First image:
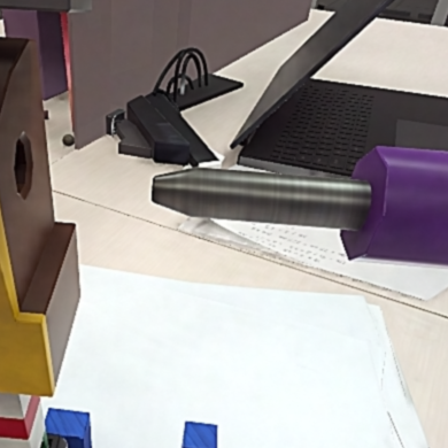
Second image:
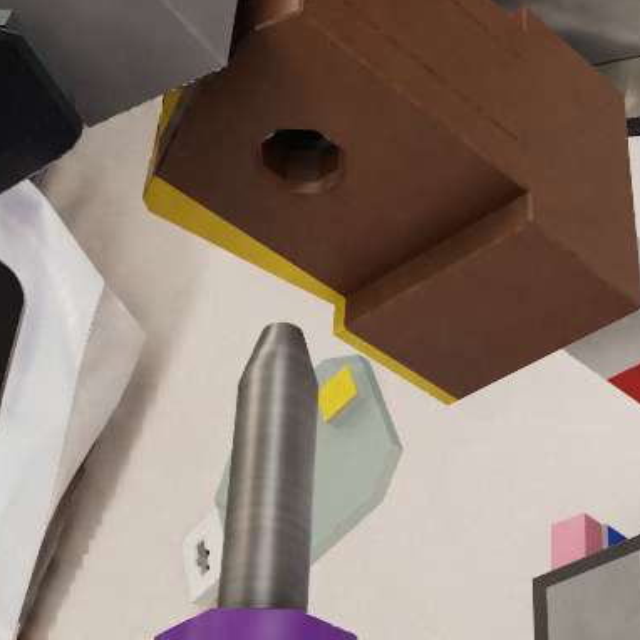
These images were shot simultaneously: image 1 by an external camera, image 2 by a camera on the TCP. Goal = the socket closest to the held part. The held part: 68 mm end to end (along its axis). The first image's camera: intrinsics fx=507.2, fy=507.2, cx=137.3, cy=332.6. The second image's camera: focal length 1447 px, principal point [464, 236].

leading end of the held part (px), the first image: [152, 189]
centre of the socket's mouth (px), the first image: [23, 166]
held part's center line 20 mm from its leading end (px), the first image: [290, 200]
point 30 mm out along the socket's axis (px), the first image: [228, 181]
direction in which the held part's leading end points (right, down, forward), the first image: [-1.00, -0.09, 0.02]
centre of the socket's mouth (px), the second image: [299, 161]
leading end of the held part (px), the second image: [282, 332]
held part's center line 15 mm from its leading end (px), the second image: [272, 478]
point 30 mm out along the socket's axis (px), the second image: [271, 424]
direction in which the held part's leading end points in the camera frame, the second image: [-0.02, -0.76, 0.65]
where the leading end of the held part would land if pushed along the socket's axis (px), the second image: [299, 174]
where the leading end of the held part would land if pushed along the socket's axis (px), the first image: [22, 179]

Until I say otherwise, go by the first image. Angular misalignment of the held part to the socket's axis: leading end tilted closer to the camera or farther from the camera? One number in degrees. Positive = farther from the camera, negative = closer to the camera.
-1

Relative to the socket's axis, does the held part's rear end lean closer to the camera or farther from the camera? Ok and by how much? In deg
1° farther

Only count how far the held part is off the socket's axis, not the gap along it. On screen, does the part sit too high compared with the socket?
No

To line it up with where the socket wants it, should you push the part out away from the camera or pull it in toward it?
Push out

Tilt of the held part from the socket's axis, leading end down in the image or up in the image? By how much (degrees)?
0°
